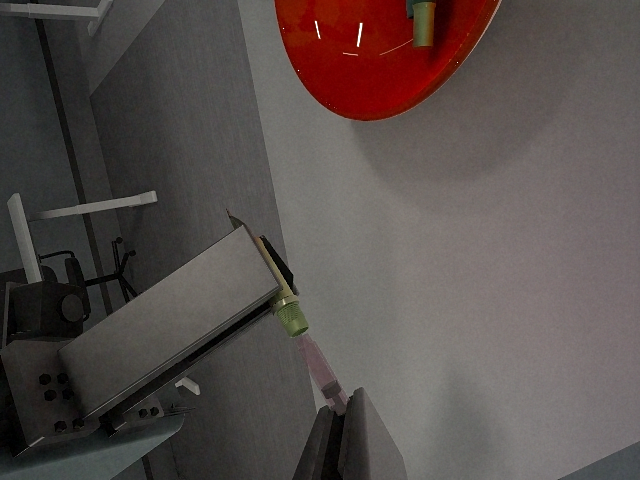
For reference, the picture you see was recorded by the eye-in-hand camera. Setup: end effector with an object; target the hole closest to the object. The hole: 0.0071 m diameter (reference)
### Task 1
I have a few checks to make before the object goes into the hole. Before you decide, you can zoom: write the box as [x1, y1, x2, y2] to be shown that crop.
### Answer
[240, 280, 380, 420]
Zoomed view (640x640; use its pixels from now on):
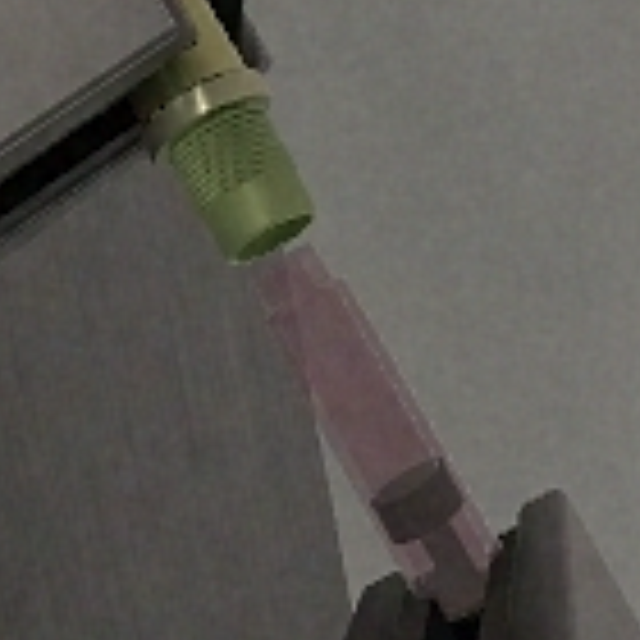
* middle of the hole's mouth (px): [274, 238]
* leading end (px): [282, 261]
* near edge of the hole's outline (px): [269, 229]
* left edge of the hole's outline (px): [234, 261]
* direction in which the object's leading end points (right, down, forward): [-0.50, -0.87, 0.01]
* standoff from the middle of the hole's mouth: 0.0031 m
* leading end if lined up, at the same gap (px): [292, 272]
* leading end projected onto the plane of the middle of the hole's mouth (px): [262, 227]
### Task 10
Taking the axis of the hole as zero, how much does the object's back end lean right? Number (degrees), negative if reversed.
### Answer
0
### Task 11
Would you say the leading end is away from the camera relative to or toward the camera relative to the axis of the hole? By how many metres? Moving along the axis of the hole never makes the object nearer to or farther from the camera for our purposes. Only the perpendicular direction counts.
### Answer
toward, 0.0054 m
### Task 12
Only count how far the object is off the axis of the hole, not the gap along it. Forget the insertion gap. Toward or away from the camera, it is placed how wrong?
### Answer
Too much toward the camera
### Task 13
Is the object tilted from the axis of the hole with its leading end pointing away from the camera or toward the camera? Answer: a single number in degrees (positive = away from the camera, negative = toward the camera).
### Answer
-21
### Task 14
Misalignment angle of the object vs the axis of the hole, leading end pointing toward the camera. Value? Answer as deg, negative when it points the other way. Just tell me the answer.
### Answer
21
